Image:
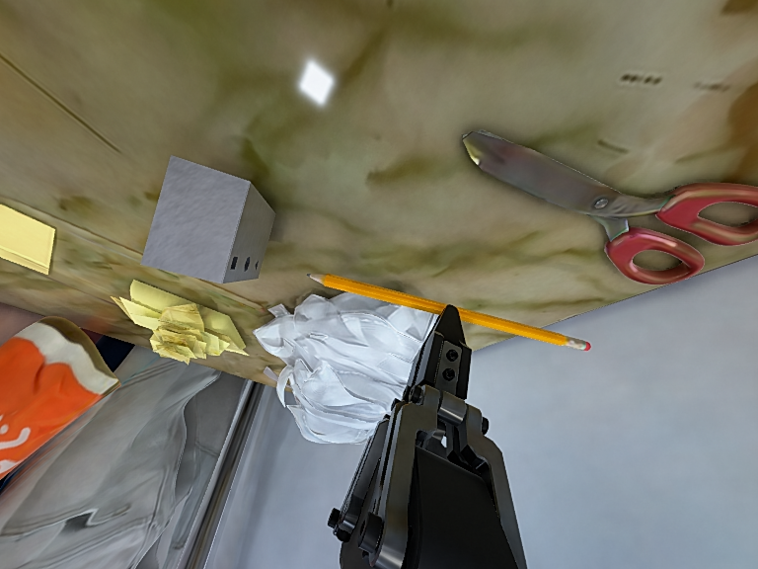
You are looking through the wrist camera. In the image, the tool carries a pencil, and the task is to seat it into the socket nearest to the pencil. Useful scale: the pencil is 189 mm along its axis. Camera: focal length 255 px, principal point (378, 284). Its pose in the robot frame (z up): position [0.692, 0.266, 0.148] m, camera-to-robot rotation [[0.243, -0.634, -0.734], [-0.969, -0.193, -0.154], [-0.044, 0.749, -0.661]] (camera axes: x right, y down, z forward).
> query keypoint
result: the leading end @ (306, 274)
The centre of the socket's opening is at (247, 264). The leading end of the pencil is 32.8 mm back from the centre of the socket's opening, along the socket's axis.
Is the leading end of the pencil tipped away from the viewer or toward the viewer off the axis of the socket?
away

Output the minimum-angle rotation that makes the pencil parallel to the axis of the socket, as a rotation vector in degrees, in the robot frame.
[4, 0, -6]

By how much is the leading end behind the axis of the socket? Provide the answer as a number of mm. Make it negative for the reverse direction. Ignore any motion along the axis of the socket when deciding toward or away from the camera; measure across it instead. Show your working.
Leading end at (306, 274), socket at (247, 264)
Gap along the axis ≈ 32.8 mm
Pushed straight in, it lands at (248, 259)
Its miss has a component of 0.2 px toward the viewer
Scale that way ≈ 0.49 px/mm
Offset = 0.2 / 0.49 = 0.4 mm
So: -0.4

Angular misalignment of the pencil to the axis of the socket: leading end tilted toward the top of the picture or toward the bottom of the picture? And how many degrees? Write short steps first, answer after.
Leading end at (306, 274)
50 mm back along its center line: (387, 295)
If it were straight, that would be at (385, 295)
The difference has a component of 0.7 px toward the top of the picture
At about 1.6 px/mm, that's 0.7 / 1.6 = 0.4 mm
Its rear end leans asin(0.4 / 50) = 0° that way
So: 0°

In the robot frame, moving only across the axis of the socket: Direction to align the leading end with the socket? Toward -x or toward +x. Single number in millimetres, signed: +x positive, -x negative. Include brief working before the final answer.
Move toward the bottom of the picture ≈ 2.9 mm, along [-0.64, 0.07, 0.76]
Move away from the viewer ≈ 0.4 mm, along [-0.76, 0.08, -0.65]
x: 2.9 × -0.64 + 0.4 × -0.76 = -2.2 mm
So: -2.2

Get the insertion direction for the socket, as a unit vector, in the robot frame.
[0.10, 0.99, 0.00]

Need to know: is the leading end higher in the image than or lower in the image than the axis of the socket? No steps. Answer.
higher

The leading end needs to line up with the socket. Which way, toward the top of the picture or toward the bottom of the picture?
down

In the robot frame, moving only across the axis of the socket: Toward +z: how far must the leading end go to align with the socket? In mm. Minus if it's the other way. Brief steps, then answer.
Move toward the bottom of the picture ≈ 2.9 mm, along [-0.64, 0.07, 0.76]
Move away from the viewer ≈ 0.4 mm, along [-0.76, 0.08, -0.65]
z: 2.9 × 0.76 + 0.4 × -0.65 = 1.9 mm
So: 1.9

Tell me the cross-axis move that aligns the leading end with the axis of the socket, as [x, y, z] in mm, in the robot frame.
[-2.2, 0.2, 2.0]

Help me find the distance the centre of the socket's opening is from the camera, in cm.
16.2 cm

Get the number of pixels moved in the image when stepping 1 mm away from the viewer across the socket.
0.5

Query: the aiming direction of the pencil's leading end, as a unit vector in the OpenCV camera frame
[-0.96, -0.25, -0.10]

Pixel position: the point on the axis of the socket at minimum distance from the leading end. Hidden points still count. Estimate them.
(305, 279)
